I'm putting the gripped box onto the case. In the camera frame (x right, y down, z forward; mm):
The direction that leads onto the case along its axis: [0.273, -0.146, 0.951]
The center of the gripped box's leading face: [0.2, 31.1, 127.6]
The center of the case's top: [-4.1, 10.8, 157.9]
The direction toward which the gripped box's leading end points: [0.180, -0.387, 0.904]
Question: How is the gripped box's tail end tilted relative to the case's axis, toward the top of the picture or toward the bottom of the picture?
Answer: Down
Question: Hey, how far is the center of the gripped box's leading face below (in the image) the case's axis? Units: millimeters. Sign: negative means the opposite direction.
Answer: 15.5
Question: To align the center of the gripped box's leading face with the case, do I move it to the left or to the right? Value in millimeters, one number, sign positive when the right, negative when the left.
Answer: -13.1
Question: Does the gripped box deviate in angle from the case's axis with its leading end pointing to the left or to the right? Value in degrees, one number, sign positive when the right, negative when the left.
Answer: -5
